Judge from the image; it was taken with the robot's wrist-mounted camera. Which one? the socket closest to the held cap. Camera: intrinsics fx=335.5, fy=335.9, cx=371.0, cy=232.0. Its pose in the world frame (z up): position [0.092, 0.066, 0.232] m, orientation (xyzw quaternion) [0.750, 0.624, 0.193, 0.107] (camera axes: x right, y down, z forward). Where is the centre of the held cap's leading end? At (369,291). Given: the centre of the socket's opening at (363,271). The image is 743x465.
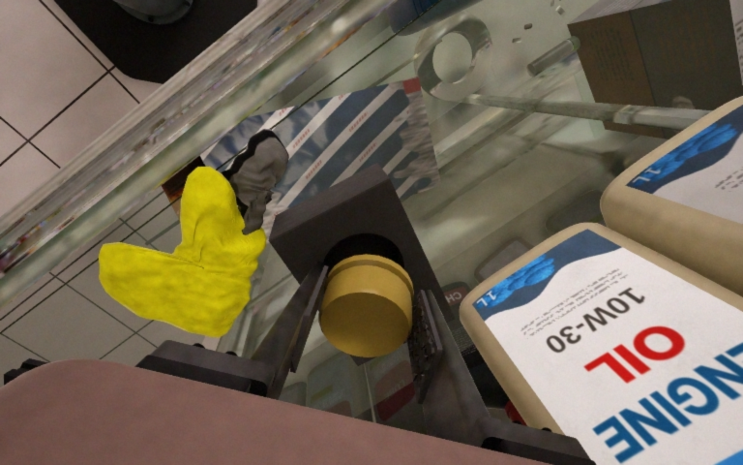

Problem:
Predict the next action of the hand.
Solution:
Tilt the held cap's back end 14° right and 3° towards the camera, pivoting on its leading end. Then slide it straight in.

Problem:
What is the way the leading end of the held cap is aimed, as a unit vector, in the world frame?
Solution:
[-0.06, 0.24, -0.97]

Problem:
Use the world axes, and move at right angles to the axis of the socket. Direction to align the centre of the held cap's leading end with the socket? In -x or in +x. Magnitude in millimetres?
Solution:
-x, 0.4 mm

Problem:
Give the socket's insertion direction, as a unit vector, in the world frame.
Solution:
[0.00, 0.00, -1.00]

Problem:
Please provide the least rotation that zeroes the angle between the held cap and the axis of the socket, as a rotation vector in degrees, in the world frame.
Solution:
[-14, -4, 0]

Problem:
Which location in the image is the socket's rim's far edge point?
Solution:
(372,304)

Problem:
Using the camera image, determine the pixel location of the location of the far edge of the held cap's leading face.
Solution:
(378,323)

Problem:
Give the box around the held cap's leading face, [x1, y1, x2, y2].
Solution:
[325, 254, 413, 324]

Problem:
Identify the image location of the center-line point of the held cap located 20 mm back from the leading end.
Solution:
(365,319)

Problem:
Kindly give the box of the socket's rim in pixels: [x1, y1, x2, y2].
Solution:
[321, 233, 404, 305]

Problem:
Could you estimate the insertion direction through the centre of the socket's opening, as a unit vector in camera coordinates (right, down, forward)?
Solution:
[-0.16, -0.40, 0.90]

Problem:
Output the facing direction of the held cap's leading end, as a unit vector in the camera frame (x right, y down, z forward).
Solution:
[0.08, -0.49, 0.87]

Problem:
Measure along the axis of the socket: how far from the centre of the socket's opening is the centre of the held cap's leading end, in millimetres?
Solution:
20.0 mm

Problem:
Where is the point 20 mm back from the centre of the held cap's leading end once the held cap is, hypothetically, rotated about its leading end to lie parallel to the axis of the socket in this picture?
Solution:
(375,315)

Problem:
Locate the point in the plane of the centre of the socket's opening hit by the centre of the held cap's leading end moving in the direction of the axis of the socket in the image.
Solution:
(363,271)

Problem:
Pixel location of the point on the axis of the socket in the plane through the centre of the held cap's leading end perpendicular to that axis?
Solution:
(368,290)

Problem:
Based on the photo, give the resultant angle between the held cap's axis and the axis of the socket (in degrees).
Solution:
14°

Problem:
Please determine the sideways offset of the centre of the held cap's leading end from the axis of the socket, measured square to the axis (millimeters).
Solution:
0.4 mm
